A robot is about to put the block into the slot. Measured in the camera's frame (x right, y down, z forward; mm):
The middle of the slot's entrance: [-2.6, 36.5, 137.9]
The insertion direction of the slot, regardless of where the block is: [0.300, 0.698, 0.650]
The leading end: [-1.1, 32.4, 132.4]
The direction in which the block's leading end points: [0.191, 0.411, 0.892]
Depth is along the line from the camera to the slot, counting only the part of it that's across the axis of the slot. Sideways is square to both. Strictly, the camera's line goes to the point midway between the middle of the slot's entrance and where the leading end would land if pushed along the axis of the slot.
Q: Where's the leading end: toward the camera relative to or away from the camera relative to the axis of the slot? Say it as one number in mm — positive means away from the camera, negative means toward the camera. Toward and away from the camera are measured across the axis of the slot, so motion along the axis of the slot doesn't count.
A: -2.6

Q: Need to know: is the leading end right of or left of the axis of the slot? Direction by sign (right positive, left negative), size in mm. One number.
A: 2.6

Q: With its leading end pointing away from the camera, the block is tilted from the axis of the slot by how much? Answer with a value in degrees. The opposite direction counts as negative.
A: 22
